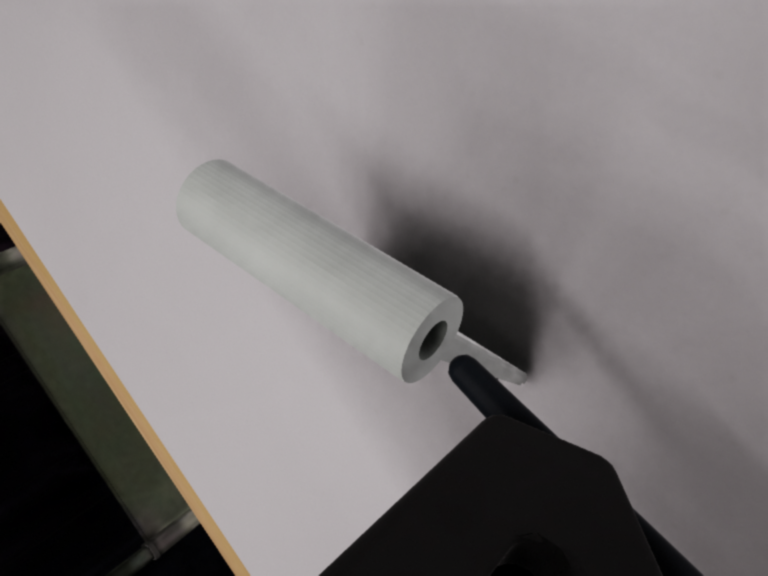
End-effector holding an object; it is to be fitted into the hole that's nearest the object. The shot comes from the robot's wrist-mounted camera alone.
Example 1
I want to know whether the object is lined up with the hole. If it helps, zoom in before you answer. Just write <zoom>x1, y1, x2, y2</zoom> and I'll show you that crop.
<zoom>370, 280, 510, 420</zoom>
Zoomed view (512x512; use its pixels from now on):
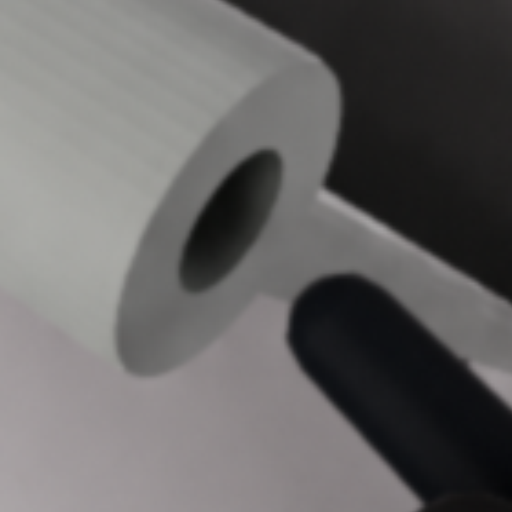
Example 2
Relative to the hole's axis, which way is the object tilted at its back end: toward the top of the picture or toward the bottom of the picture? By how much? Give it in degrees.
Down, 12 degrees
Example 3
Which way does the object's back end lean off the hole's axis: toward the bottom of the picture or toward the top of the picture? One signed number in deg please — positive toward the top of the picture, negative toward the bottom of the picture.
-12
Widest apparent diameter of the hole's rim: 167 px
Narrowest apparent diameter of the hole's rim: 61 px
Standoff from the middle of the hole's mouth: 4.0 mm
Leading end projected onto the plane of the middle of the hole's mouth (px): (219, 236)
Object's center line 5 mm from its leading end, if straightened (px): (425, 369)
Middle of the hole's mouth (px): (232, 221)
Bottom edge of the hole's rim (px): (186, 292)
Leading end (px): (308, 293)
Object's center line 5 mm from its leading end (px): (404, 391)
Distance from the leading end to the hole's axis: 0.8 mm
